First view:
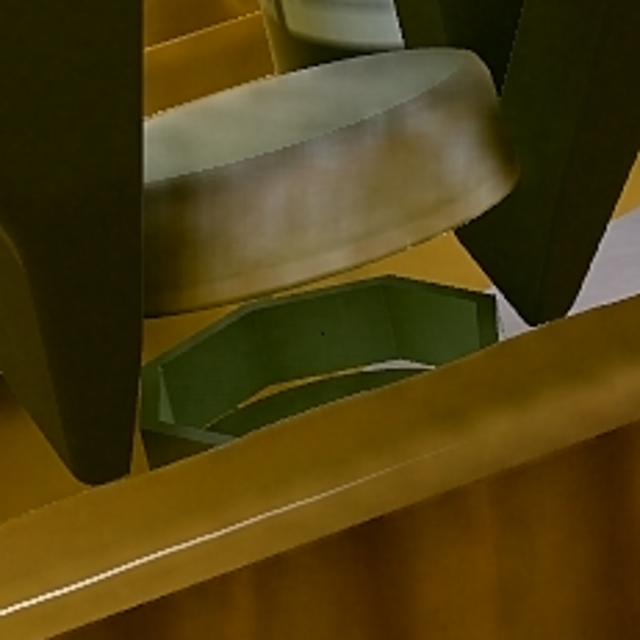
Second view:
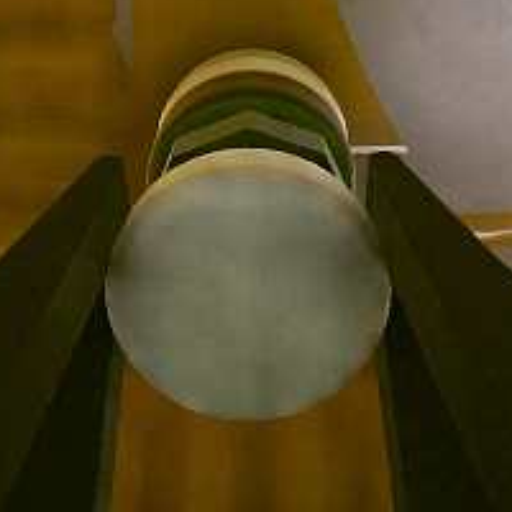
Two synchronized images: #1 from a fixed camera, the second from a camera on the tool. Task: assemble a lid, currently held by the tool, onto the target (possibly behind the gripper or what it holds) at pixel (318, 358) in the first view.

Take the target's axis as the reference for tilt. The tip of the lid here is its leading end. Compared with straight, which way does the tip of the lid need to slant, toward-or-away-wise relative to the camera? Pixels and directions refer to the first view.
Away from the camera

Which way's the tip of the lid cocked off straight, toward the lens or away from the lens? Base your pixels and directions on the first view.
Toward

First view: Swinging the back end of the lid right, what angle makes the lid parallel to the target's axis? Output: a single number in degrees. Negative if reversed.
3.3

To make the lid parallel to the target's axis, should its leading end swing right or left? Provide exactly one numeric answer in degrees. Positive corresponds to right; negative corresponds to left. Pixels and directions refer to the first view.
-3.3

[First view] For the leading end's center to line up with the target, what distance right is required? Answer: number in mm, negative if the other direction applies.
-0.4

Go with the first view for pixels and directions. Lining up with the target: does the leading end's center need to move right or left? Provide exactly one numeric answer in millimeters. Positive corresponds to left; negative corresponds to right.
0.4

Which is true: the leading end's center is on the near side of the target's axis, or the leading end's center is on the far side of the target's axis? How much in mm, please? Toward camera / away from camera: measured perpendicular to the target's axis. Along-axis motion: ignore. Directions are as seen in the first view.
2.2 mm to the near side
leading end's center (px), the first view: (297, 243)
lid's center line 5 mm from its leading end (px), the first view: (276, 174)
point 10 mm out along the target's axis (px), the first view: (287, 228)
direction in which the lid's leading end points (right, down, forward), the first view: [0.28, 0.94, 0.22]
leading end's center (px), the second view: (248, 276)
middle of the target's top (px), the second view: (250, 222)
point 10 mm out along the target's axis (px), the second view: (250, 262)
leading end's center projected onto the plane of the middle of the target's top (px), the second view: (249, 237)
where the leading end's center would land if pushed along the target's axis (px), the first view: (327, 369)

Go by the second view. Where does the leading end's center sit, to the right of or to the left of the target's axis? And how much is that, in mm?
0.2 mm left
